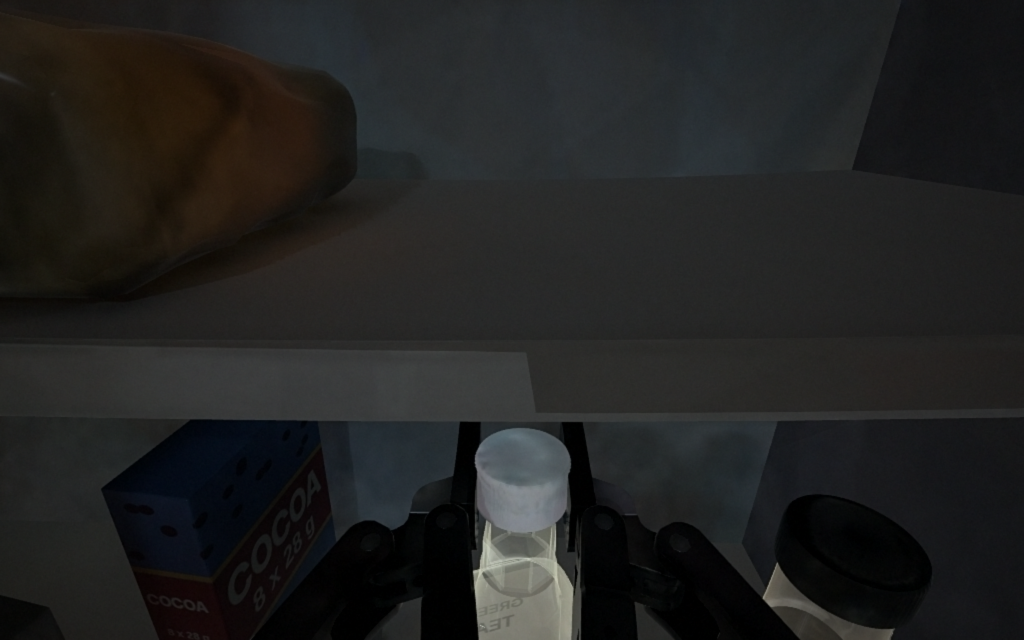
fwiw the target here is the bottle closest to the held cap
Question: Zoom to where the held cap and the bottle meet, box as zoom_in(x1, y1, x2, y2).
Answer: zoom_in(440, 420, 620, 600)
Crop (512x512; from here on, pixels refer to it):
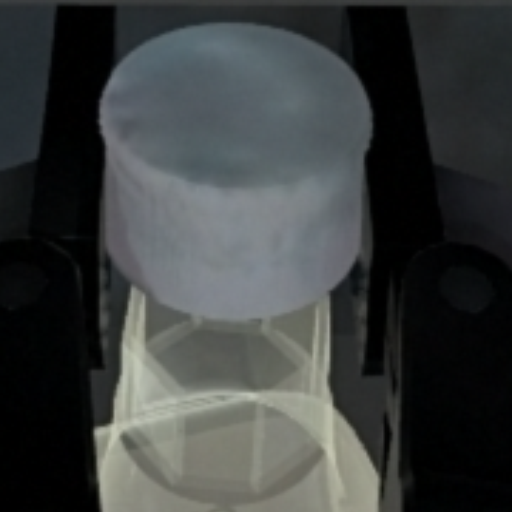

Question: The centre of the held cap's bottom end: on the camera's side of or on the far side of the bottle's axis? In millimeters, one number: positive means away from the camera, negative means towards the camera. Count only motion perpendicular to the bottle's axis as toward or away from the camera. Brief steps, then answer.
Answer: Lower end at [231, 218], bottle at [228, 316]
Gap along the axis ≈ 10.6 mm
Pushed straight on, it lands at [227, 288]
Its miss has a component of 28.3 px away from the camera
Scale that way ≈ 6.71 px/mm
Offset = 28.3 / 6.71 = 4.2 mm
=> 4.2

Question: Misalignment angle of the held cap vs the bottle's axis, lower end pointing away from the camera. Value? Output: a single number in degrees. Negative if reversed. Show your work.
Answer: Lower end at [231, 218]
10 mm back along its center line: [234, 147]
If it were straight, that would be at [235, 148]
The difference has a component of 1.3 px away from the camera
At about 6.03 px/mm, that's 1.3 / 6.03 = 0.2 mm
Its back end leans asin(0.2 / 10) = 1° that way, so its lower end points towards the camera
=> -1

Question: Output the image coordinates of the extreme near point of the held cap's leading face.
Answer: [225, 321]

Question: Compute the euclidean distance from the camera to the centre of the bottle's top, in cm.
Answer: 17.1 cm
